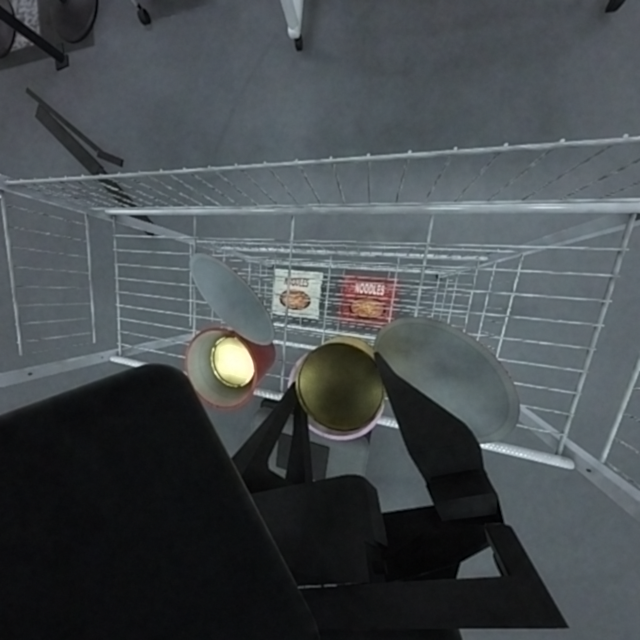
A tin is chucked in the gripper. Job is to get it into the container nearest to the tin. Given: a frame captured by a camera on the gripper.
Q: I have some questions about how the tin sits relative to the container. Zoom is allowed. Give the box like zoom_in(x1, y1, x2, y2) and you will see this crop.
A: zoom_in(240, 220, 500, 480)
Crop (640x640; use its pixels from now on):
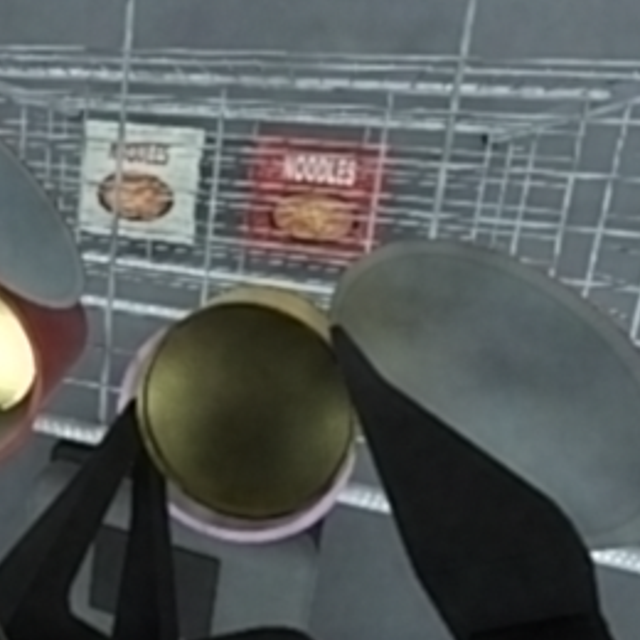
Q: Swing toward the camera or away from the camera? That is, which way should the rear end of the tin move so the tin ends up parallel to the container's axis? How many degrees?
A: away, 4 degrees
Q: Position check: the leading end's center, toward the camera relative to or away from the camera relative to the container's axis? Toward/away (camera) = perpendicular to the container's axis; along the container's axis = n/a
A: toward
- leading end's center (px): (260, 370)
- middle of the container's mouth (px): (230, 427)
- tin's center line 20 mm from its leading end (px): (252, 388)
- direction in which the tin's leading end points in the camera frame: [0.25, -0.05, 0.97]
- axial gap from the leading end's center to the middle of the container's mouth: 10 mm
